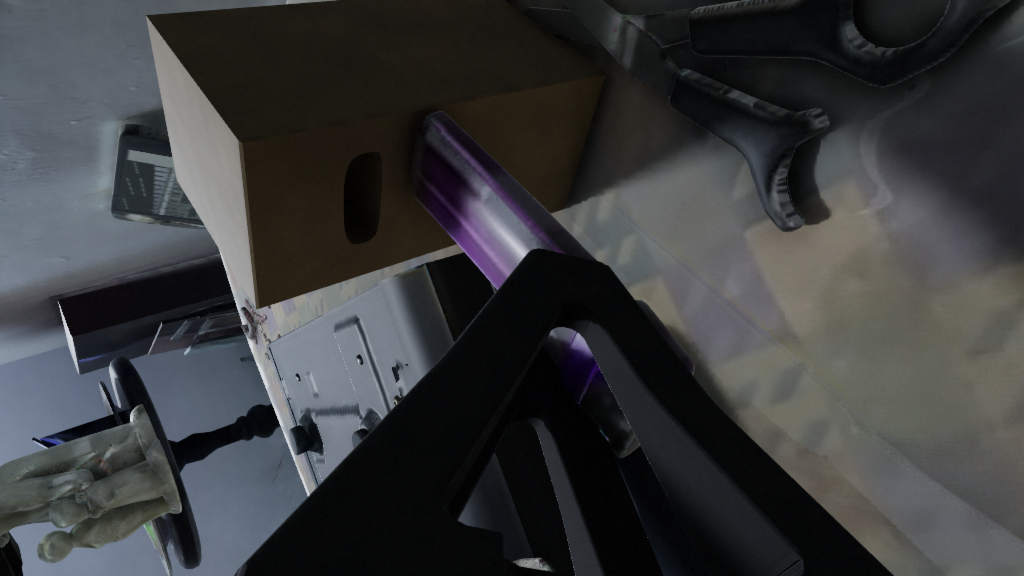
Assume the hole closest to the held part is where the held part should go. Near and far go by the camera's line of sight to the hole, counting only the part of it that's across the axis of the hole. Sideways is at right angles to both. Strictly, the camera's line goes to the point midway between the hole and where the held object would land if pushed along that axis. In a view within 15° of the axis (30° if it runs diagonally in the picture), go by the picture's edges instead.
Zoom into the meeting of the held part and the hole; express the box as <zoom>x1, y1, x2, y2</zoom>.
<zoom>230, 0, 610, 380</zoom>
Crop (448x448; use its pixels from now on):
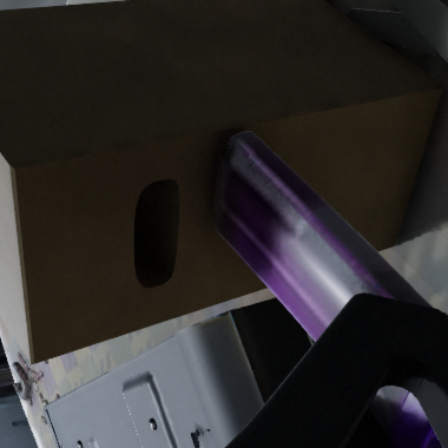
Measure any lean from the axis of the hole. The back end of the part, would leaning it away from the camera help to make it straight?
No
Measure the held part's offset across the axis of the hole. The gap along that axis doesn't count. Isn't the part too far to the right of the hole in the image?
Yes
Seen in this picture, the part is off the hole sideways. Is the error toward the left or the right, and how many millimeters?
Toward the right, 17.1 mm
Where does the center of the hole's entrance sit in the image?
[156, 237]
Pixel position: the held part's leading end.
[231, 183]
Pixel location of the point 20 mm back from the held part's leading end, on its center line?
[291, 250]
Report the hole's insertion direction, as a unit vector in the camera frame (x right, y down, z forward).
[-0.59, -0.63, 0.50]
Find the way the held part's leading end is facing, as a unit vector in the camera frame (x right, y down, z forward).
[-0.59, -0.67, 0.45]
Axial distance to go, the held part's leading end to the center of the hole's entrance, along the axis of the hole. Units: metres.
0.0016 m
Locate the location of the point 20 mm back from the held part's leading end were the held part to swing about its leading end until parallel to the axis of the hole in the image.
[292, 244]
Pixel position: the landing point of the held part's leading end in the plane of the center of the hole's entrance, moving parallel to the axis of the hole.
[227, 178]
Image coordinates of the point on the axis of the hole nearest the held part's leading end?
[160, 241]
